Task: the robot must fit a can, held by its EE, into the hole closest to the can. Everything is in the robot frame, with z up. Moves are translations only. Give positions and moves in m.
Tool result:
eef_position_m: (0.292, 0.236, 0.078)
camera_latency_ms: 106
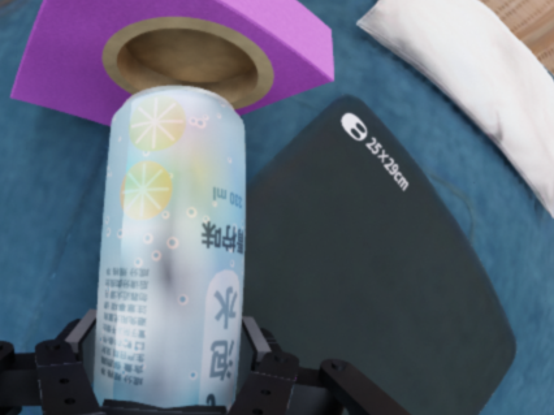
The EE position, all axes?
(0.292, 0.236, 0.078)
